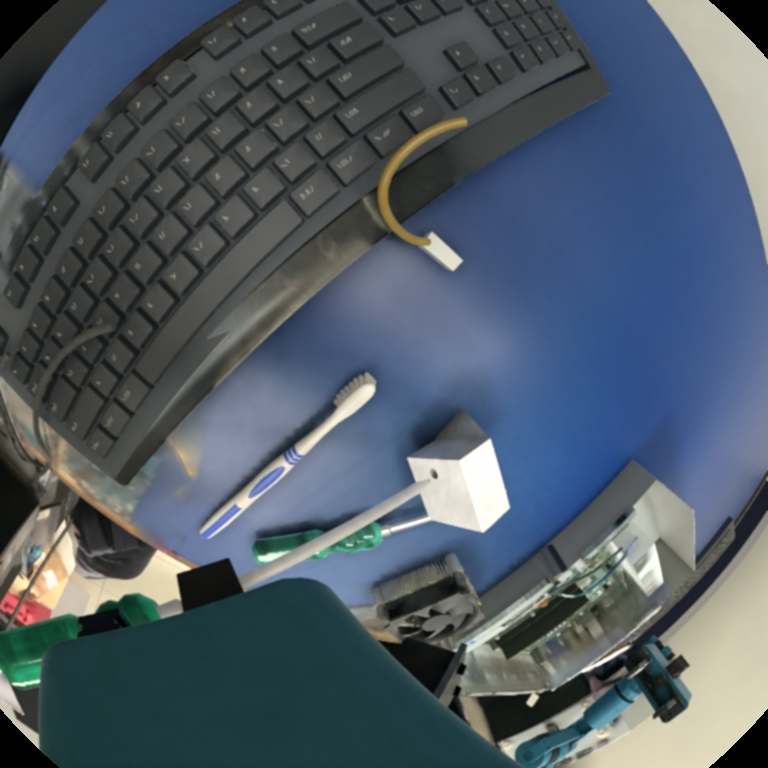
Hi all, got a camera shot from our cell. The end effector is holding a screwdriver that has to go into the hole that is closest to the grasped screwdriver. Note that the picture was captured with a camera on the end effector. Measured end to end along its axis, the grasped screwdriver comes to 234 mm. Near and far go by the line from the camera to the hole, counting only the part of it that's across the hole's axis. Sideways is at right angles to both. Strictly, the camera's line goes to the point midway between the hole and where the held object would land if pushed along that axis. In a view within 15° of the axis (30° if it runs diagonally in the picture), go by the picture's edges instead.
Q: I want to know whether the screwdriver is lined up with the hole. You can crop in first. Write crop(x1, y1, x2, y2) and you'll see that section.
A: crop(380, 430, 480, 530)
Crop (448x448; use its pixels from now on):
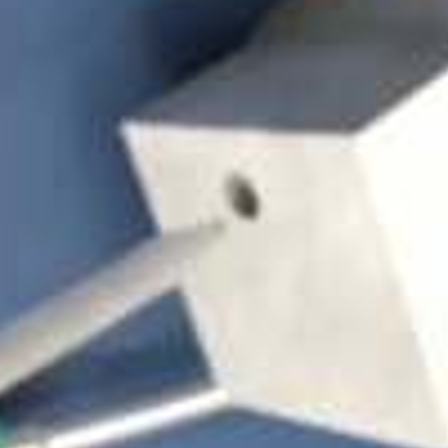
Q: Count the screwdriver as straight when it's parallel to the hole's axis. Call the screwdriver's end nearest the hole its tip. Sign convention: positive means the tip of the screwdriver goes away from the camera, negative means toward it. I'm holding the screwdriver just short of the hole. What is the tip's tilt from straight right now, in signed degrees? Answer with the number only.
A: 7
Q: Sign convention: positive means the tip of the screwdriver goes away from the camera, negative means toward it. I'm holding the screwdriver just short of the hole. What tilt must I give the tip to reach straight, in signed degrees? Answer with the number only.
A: -7
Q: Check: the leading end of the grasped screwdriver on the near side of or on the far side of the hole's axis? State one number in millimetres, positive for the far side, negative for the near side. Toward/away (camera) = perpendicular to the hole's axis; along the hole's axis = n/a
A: -5.0
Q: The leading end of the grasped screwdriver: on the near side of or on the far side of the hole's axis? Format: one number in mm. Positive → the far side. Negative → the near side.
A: -5.0
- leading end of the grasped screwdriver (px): (224, 224)
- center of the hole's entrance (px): (241, 196)
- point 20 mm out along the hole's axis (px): (129, 269)
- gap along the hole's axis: 7.7 mm
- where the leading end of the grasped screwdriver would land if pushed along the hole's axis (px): (266, 195)
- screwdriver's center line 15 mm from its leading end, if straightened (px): (136, 281)
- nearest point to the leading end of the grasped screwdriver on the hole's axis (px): (199, 223)
